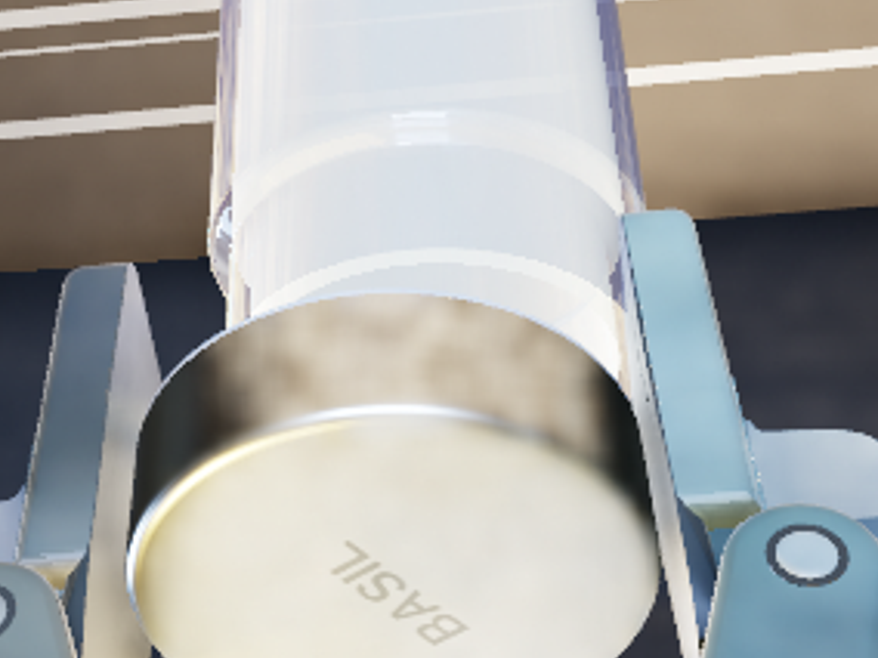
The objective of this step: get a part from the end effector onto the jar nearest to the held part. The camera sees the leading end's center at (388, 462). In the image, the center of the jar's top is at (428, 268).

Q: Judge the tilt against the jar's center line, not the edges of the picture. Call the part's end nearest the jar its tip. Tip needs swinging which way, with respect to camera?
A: Toward the camera.

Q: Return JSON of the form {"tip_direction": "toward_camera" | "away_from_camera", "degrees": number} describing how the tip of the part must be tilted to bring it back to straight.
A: {"tip_direction": "toward_camera", "degrees": 9}

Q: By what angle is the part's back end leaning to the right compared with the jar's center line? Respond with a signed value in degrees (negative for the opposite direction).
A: 1

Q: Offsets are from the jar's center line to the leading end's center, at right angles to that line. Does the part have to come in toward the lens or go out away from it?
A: out
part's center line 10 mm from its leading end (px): (391, 555)
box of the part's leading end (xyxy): [136, 284, 639, 612]
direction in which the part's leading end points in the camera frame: [0.01, -0.63, 0.78]
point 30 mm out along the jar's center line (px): (441, 543)
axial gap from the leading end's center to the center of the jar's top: 2.43 cm
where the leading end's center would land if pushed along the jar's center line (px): (382, 242)
